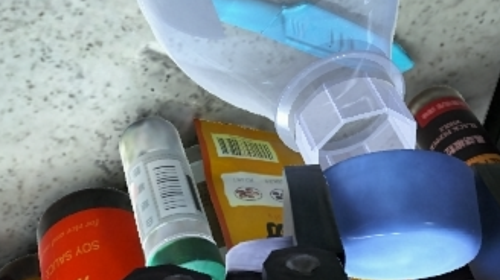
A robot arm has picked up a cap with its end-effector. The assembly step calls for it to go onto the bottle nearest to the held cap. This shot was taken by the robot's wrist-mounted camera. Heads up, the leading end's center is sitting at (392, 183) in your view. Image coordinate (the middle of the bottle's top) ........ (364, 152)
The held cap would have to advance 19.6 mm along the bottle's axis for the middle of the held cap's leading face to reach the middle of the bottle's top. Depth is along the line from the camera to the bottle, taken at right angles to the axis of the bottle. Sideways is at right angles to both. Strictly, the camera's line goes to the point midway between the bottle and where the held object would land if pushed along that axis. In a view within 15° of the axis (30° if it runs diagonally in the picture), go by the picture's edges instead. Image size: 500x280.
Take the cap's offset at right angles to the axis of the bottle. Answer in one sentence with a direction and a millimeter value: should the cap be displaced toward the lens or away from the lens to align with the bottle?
It should be displaced 11.4 mm away from the lens.
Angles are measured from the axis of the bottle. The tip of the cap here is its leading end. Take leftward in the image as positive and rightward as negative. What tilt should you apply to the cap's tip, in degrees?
20°
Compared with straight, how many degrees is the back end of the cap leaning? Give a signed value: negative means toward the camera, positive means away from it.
+11°
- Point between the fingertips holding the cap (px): (392, 206)
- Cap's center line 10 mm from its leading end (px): (397, 231)
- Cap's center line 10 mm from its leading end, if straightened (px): (413, 221)
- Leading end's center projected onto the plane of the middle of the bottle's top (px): (356, 118)
